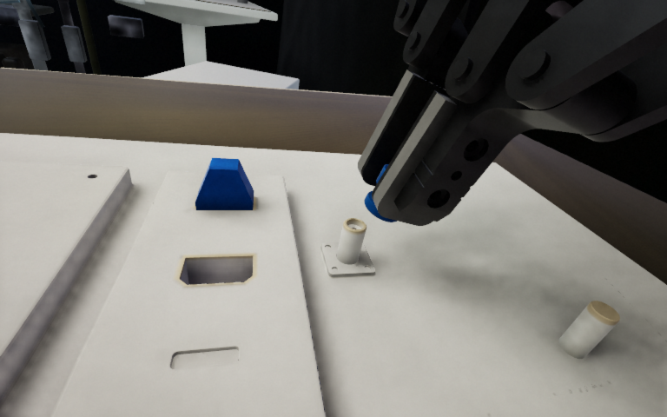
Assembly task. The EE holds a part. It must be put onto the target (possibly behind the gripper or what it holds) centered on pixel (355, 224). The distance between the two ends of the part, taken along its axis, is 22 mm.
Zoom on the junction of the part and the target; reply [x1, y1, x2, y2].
[330, 150, 430, 250]
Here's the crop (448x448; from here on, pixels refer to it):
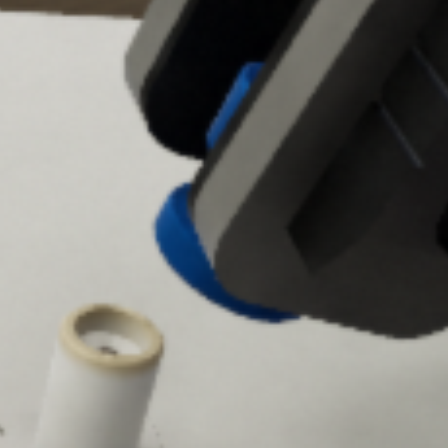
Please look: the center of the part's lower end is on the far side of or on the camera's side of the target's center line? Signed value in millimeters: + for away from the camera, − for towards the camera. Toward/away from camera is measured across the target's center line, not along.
6.0
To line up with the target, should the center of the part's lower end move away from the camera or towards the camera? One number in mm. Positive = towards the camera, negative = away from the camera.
6.0
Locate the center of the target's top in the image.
x=112, y=331
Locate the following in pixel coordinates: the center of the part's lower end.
x=228, y=268
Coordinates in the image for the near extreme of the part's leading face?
x=221, y=313
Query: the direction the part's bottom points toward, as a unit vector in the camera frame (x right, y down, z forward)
[-0.39, 0.77, 0.51]
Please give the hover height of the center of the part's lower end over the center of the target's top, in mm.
4.4
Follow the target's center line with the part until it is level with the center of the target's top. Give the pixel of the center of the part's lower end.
x=216, y=314
